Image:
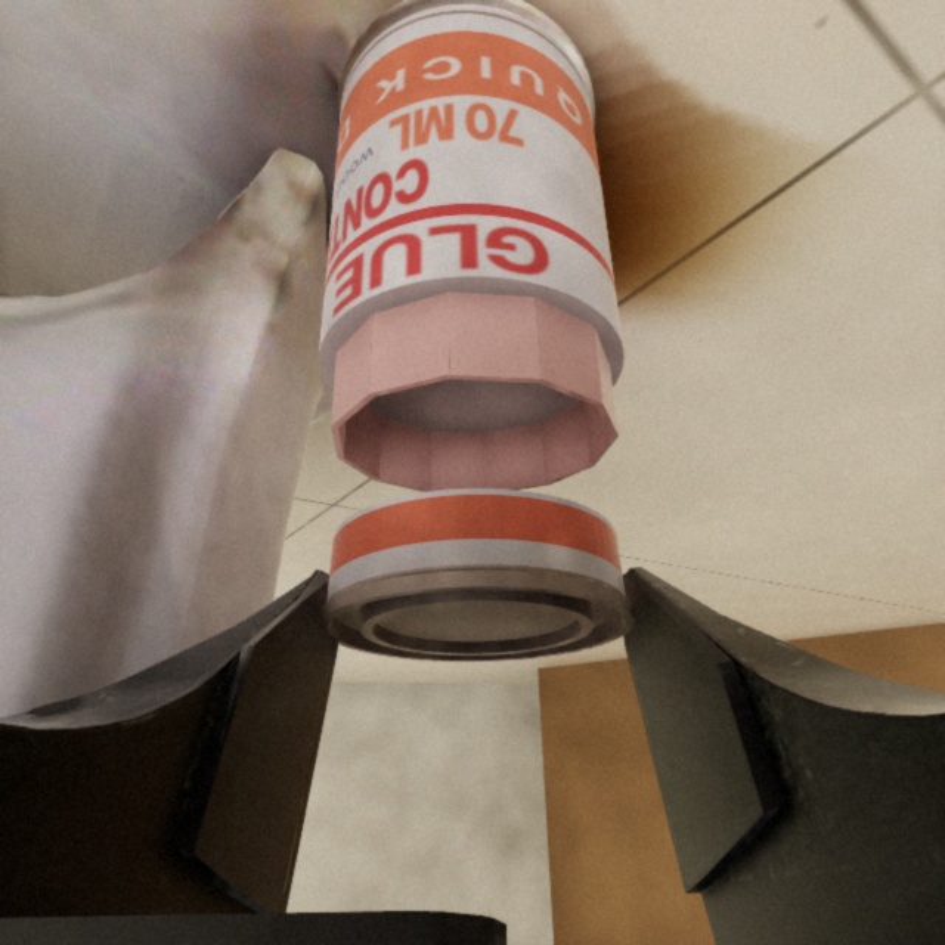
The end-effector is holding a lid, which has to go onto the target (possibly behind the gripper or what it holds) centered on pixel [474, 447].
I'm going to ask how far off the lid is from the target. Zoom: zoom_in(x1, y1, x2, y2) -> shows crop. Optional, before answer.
zoom_in(210, 240, 730, 760)
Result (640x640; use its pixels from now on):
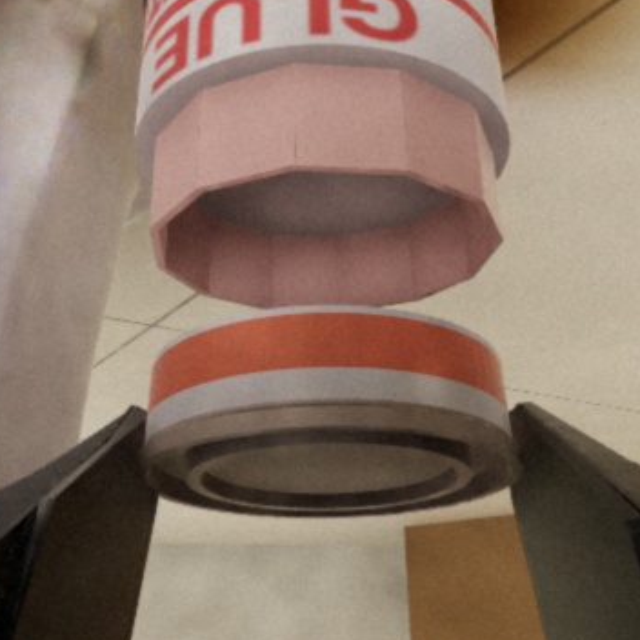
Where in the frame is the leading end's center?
(327, 380)
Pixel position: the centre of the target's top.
(325, 255)
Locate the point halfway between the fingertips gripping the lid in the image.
(328, 401)
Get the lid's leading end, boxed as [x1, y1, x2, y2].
[152, 304, 501, 431]
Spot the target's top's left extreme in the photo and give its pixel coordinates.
(152, 259)
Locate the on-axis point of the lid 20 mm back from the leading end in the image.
(329, 482)
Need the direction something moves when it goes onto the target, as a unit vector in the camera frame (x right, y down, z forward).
[-0.02, -0.93, 0.37]
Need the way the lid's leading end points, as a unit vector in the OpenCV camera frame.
[-0.02, -0.88, 0.47]
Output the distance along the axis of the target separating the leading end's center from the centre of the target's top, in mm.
16.5 mm
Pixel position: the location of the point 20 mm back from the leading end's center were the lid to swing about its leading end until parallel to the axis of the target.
(330, 484)
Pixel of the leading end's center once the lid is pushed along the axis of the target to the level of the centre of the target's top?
(325, 302)
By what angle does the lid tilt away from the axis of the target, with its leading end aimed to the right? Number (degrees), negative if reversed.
0.1
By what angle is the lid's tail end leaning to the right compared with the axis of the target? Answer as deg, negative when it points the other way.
-0.1
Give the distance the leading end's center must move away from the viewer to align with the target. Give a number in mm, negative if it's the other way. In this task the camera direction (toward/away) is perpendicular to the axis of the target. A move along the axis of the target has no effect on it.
-23.9
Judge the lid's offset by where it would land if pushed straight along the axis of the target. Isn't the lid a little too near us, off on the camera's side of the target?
No
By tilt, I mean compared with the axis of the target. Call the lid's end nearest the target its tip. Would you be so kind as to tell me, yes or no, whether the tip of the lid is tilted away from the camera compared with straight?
Yes
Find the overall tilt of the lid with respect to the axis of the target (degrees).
5.9°
